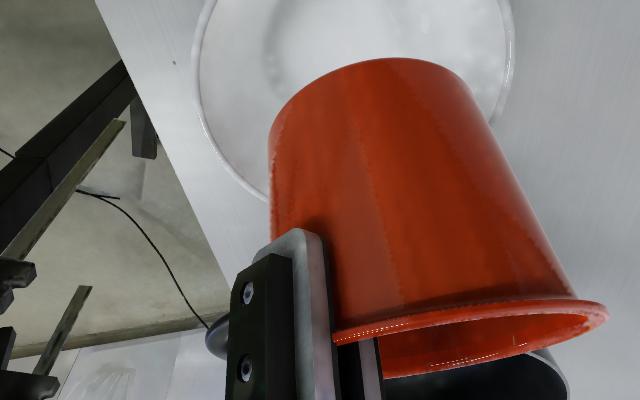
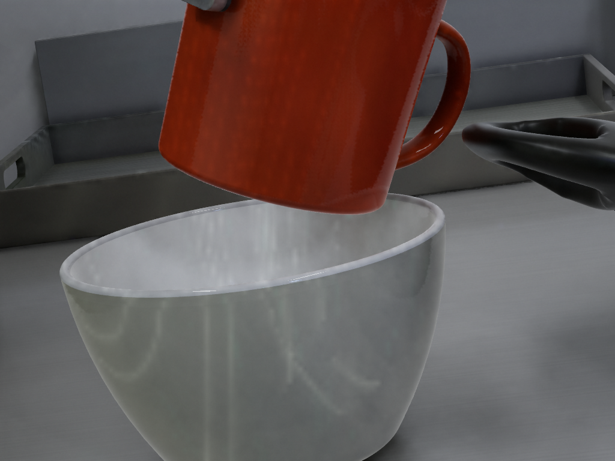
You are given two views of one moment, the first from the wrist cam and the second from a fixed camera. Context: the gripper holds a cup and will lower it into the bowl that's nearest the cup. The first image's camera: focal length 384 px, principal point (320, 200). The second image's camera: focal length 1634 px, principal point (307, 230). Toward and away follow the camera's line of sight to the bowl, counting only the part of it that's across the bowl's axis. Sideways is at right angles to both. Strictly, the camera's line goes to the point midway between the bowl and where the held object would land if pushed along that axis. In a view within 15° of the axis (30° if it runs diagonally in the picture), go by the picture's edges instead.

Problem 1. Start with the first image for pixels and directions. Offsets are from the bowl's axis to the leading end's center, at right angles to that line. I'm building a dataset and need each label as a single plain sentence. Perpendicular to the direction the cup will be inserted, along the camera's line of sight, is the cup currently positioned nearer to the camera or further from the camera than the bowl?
It is positioned further from the camera.
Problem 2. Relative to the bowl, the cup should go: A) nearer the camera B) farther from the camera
A
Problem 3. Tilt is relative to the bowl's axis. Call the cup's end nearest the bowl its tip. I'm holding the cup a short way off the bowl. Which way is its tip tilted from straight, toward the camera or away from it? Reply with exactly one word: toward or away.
toward
